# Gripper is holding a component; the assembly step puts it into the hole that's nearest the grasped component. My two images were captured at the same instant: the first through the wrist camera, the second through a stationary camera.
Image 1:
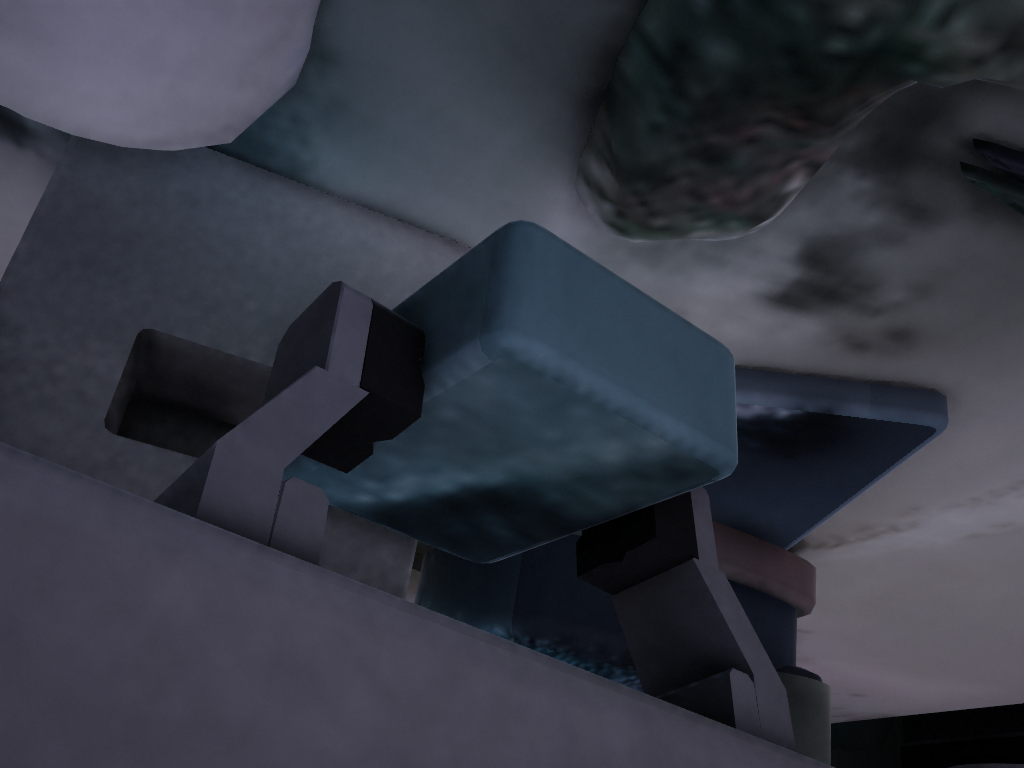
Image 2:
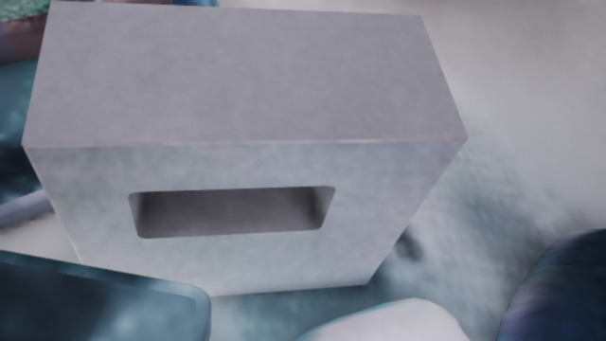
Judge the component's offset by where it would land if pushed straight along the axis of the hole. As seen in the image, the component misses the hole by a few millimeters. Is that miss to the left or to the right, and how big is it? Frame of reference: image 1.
To the right, 25.4 mm
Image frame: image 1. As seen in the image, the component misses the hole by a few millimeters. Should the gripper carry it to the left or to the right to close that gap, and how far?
To the left, 25.4 mm
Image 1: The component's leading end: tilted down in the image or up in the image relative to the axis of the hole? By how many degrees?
Down, 3.2°
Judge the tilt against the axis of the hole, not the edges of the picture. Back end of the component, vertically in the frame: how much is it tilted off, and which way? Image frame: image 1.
3.2°, up
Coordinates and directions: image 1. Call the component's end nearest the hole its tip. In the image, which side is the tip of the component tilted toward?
Left
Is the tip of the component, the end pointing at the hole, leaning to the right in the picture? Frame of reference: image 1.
No
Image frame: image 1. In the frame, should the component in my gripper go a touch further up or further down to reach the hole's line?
up
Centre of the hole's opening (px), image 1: (244, 413)
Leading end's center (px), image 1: (392, 477)
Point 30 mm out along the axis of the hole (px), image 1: (270, 353)
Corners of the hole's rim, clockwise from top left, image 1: (140, 325), (371, 398), (346, 500), (99, 430)
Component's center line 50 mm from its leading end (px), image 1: (576, 376)
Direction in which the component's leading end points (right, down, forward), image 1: [-0.63, 0.36, 0.69]
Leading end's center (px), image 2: (100, 279)
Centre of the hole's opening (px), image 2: (234, 213)
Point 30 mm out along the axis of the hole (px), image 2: (243, 336)
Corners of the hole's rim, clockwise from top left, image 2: (126, 192), (338, 185), (320, 229), (138, 239)
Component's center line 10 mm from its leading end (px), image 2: (82, 332)
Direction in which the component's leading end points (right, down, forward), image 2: [0.14, -0.86, 0.49]
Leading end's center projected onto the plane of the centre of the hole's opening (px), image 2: (107, 192)
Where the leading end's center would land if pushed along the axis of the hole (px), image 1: (364, 505)
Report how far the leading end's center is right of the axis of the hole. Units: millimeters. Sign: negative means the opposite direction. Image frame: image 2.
-28.2
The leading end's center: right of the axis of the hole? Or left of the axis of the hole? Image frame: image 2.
Left
